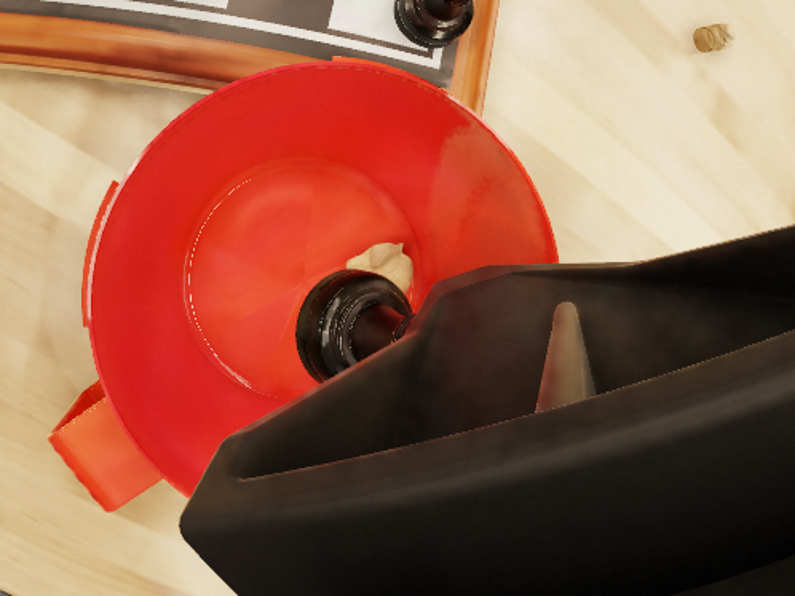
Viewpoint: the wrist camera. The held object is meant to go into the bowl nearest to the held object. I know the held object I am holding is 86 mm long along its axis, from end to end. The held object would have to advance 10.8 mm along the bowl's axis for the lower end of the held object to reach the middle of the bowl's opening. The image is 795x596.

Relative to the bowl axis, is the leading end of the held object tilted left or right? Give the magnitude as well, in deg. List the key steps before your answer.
Leading end at (349, 330)
10 mm back along its center line: (372, 335)
If it were straight, that would be at (358, 339)
The difference has a component of 14.3 px right
At about 4.13 px/mm, that's 14.3 / 4.13 = 3.5 mm
Its back end leans asin(3.5 / 10) = 20° that way, so its leading end points left
So: 20° left

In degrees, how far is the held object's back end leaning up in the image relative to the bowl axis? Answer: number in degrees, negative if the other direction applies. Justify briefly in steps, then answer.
Leading end at (349, 330)
10 mm back along its center line: (372, 335)
If it were straight, that would be at (358, 339)
The difference has a component of 2.2 px up in the image
At about 4.15 px/mm, that's 2.2 / 4.15 = 0.5 mm
Its back end leans asin(0.5 / 10) = 3° that way, so its leading end points down in the image
So: 3

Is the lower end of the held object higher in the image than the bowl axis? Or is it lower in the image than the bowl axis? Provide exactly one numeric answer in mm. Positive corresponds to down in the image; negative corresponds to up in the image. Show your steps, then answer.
Leading end at (349, 330), bowl at (343, 317)
Gap along the axis ≈ 10.8 mm
Pushed straight in, it lands at (340, 322)
Its miss has a component of 4.4 px down in the image
Scale that way ≈ 3.67 px/mm
Offset = 4.4 / 3.67 = 1.2 mm
So: 1.2
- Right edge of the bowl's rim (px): (558, 300)
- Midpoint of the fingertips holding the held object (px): (487, 329)
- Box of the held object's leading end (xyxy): [294, 268, 398, 390]
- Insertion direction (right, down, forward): [-0.40, -0.11, 0.91]
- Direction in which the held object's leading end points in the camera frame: [-0.69, -0.04, 0.72]
